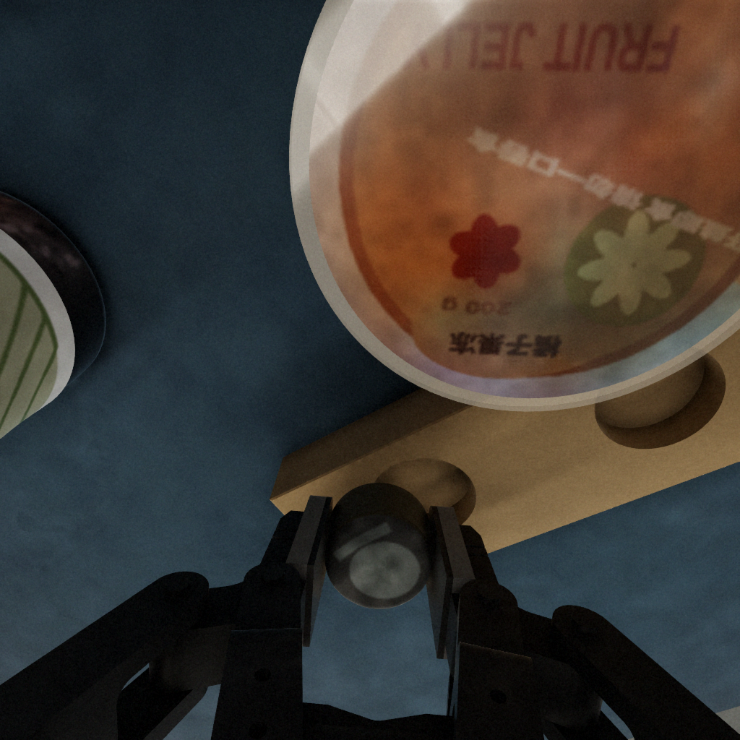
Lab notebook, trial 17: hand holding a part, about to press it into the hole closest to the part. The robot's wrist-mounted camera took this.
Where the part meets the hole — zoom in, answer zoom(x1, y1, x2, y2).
zoom(230, 380, 520, 670)
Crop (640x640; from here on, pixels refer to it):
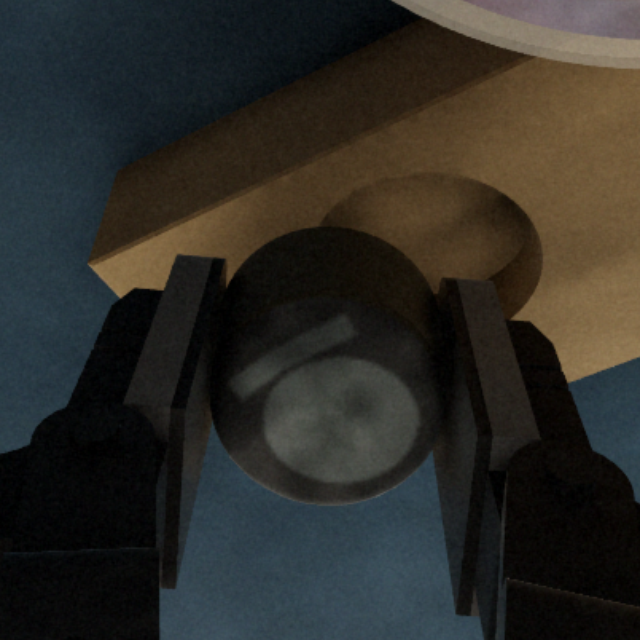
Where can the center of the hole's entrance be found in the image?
(425, 263)
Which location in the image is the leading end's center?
(329, 328)
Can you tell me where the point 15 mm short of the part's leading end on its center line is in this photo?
(326, 392)
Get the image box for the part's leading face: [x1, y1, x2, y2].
[219, 225, 440, 428]
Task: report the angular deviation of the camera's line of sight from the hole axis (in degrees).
44°
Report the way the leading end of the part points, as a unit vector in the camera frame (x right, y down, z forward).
[0.04, -0.21, 0.98]
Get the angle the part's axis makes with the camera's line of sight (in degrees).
30°
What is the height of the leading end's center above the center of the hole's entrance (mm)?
14.5 mm
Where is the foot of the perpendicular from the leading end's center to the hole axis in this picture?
(429, 338)
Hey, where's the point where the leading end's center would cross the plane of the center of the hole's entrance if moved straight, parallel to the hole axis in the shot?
(332, 254)
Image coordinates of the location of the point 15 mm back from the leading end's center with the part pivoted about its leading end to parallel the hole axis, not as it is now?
(324, 420)
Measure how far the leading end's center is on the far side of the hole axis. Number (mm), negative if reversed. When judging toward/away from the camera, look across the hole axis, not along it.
-1.5
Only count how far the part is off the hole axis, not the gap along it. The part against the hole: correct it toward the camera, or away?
away
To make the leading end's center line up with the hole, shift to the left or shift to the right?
Right
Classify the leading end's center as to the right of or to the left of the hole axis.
Left
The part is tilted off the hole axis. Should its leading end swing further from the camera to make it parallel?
No
